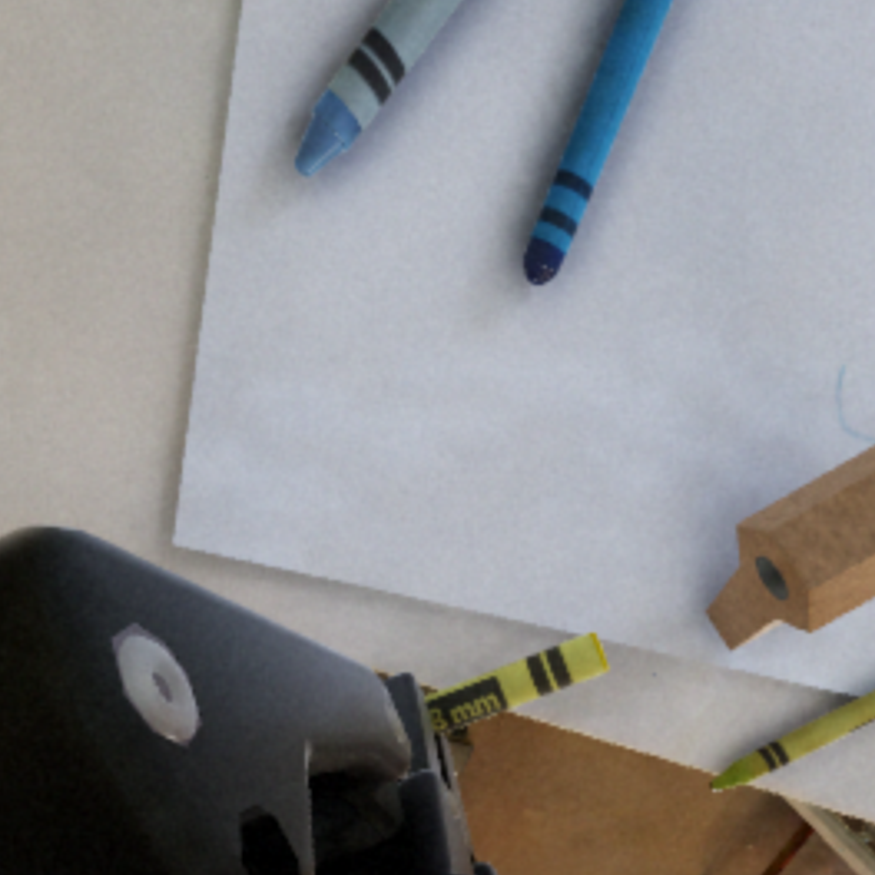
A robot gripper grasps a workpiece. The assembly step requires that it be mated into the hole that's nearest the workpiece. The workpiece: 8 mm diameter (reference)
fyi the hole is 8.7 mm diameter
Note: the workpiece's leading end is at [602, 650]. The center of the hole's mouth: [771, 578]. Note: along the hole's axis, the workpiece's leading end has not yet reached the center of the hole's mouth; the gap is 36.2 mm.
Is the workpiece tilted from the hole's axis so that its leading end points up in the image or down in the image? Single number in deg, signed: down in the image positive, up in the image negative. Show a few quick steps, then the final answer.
Leading end at [602, 650]
30 mm back along its center line: [454, 707]
If it were straight, that would be at [462, 729]
The difference has a component of 24.0 px up in the image
At about 5.24 px/mm, that's 24.0 / 5.24 = 4.6 mm
Its rear end leans asin(4.6 / 30) = 9° that way, so its leading end points down in the image
So: 9
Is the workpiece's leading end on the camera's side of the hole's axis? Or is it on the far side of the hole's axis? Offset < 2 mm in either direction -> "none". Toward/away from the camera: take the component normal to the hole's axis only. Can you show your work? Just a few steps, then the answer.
Leading end at [602, 650], hole at [771, 578]
Gap along the axis ≈ 36.2 mm
Pushed straight in, it lands at [776, 552]
Its miss has a component of 17.4 px towards the camera
Scale that way ≈ 2.13 px/mm
Offset = 17.4 / 2.13 = 8.2 mm
So: camera's side
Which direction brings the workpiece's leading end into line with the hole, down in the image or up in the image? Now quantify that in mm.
3.8 mm down
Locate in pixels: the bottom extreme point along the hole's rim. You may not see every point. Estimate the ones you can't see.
[783, 597]
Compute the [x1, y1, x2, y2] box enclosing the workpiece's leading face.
[594, 630, 610, 671]
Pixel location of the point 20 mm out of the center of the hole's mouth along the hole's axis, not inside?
[680, 629]
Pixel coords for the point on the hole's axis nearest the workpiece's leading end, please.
[608, 670]
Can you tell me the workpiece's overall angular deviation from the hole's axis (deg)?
10
